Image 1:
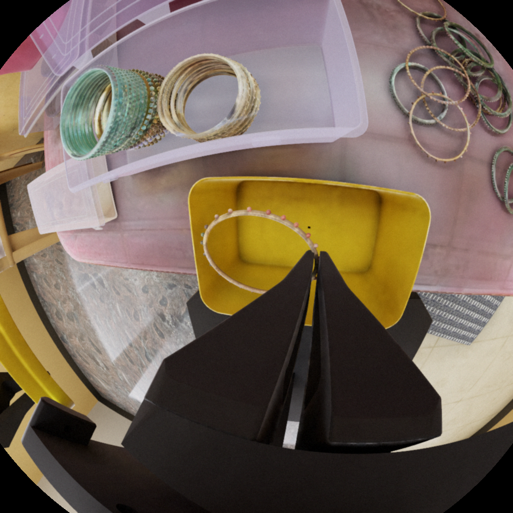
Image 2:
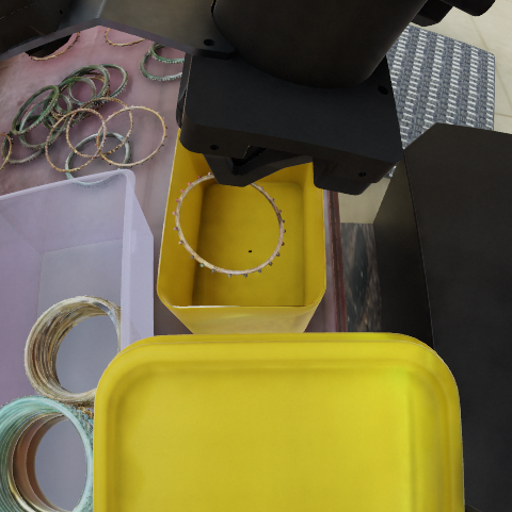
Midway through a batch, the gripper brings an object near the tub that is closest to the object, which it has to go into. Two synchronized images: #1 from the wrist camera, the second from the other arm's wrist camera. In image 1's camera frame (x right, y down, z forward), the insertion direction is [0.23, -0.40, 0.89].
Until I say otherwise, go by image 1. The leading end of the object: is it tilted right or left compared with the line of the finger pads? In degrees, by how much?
Can't tell exactly from this view: somewhere between 29 deg left and 14 deg right. I'd look again from closer, or from another side.
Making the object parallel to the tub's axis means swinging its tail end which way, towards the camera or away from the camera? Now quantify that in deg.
Towards, 24 deg
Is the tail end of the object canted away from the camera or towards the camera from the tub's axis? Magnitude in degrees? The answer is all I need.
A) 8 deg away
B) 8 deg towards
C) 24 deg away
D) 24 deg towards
C
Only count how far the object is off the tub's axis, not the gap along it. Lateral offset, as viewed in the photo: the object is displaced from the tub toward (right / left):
Left
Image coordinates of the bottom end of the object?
[259, 257]
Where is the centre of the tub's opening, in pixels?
[306, 262]
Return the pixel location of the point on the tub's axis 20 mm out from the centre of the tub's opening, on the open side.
[305, 282]
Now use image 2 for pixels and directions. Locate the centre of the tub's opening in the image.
[244, 197]
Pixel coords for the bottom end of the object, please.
[230, 222]
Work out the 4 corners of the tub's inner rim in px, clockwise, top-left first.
[182, 117], [317, 116], [323, 308], [157, 307]
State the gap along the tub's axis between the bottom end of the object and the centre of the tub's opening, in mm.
11 mm
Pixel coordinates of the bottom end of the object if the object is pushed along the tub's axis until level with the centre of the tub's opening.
[232, 233]
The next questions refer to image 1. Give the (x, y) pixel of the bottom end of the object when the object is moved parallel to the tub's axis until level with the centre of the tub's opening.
[264, 248]
